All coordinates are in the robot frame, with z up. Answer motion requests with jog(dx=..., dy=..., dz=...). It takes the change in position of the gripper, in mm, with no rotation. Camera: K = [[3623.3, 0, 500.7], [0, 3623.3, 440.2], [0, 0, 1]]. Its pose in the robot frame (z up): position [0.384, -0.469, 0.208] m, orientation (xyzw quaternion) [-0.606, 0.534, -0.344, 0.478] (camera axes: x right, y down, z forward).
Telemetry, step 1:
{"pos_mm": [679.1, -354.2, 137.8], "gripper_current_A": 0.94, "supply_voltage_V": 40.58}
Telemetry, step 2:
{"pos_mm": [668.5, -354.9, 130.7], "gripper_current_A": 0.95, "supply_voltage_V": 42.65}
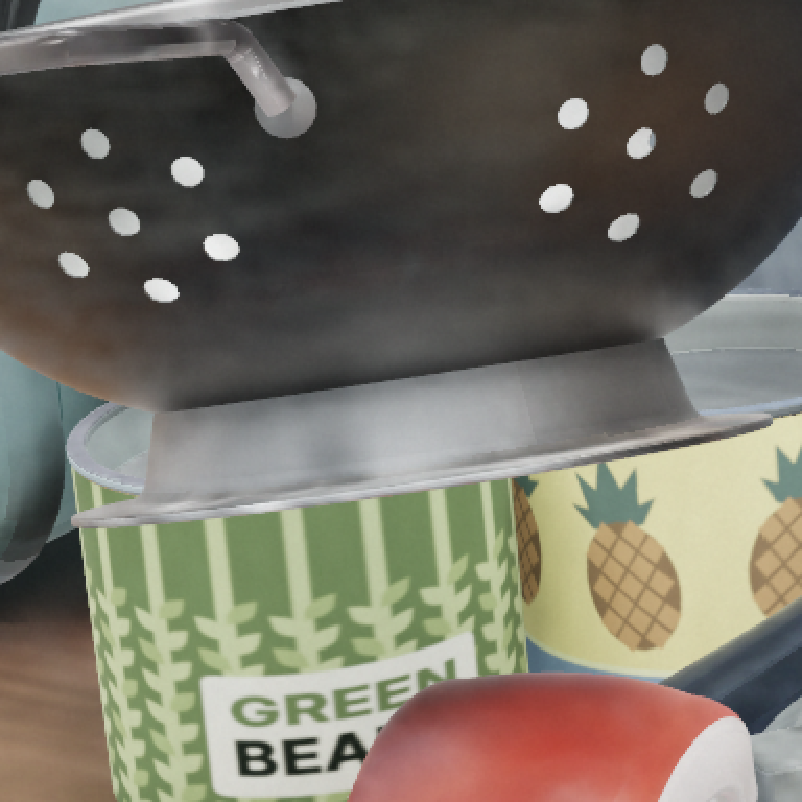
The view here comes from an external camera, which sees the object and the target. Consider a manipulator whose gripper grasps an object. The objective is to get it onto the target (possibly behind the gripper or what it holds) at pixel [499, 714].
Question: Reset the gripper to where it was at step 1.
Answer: jog(dx=10.6, dy=0.7, dz=7.1)
